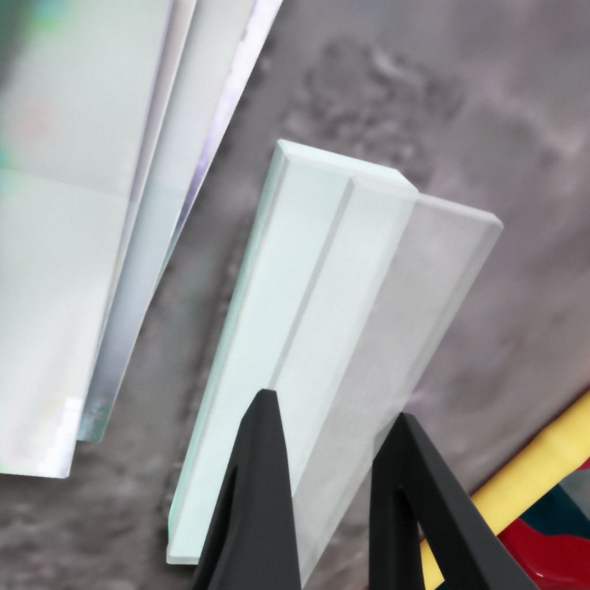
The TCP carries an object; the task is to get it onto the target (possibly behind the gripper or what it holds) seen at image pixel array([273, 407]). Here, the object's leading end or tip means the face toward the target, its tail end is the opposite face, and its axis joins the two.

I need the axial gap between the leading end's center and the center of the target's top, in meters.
0.011 m

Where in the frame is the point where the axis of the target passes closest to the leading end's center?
(280, 438)

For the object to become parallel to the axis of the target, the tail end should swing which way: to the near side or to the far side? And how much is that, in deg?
near side, 1°

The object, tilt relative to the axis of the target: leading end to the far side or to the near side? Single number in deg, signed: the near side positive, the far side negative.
+1

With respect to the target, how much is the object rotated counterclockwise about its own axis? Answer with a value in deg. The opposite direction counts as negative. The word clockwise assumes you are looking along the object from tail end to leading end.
-1

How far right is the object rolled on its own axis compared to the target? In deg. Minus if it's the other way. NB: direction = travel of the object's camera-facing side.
+1

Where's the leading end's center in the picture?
(316, 427)

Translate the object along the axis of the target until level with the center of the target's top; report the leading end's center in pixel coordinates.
(306, 397)

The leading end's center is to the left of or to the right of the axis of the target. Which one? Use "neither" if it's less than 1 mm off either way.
right

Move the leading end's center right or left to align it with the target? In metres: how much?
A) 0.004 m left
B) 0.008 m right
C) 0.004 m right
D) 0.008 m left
D

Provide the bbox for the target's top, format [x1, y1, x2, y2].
[164, 157, 421, 567]

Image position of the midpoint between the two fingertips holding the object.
(328, 412)

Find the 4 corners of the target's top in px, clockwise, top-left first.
(289, 157), (421, 191), (263, 567), (164, 565)

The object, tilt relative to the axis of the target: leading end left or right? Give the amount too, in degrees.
right, 4°

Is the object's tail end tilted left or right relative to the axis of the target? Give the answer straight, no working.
left

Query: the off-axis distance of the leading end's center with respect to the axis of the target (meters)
0.008 m
